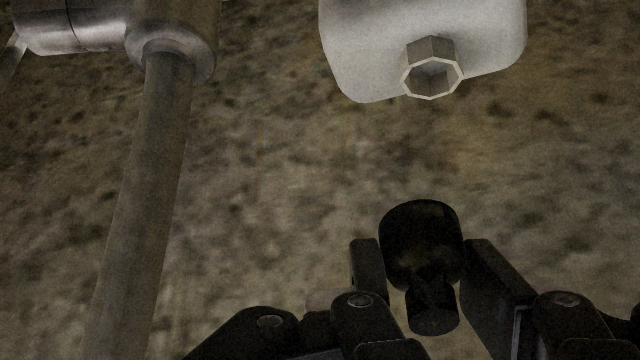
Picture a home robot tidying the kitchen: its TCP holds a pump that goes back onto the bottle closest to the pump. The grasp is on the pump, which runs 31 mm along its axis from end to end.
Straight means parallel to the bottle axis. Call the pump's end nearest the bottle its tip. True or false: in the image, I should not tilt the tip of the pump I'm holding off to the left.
True
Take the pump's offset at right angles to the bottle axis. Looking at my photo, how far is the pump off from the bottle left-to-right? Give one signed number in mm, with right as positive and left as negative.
-9.0 mm
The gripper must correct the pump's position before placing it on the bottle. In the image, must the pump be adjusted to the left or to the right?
To the right
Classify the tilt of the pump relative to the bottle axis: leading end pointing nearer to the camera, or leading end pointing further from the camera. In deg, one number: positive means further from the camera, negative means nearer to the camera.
8
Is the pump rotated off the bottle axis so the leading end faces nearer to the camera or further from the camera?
further
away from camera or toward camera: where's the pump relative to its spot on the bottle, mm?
away from camera, 10.6 mm
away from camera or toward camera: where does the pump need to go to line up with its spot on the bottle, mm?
toward camera, 10.6 mm
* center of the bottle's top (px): (431, 79)
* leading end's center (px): (418, 226)
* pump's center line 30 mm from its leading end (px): (434, 322)
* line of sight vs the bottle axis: 49°
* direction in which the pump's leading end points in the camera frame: [-0.03, -0.76, 0.65]
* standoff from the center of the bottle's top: 45.0 mm
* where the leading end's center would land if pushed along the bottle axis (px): (405, 104)
